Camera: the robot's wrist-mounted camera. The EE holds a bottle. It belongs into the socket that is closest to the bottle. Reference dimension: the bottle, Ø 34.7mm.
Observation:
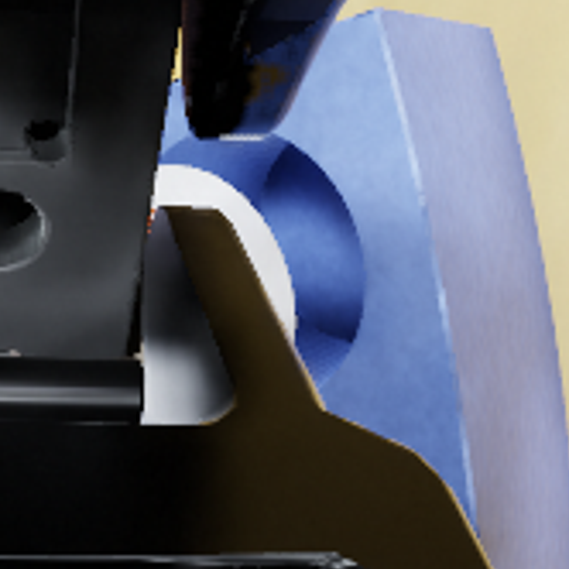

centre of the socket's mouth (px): (235, 270)
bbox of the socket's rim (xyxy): [127, 125, 365, 408]
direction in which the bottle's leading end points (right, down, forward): [0.76, -0.16, 0.63]
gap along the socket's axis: 0.98 cm
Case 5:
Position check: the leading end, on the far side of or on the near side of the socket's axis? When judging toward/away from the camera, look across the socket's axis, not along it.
far side
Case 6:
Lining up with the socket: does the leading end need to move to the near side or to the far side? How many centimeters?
0.18 cm to the near side
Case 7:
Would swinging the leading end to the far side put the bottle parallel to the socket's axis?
yes
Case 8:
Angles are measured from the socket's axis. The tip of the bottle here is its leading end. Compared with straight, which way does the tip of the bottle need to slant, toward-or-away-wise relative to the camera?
Away from the camera
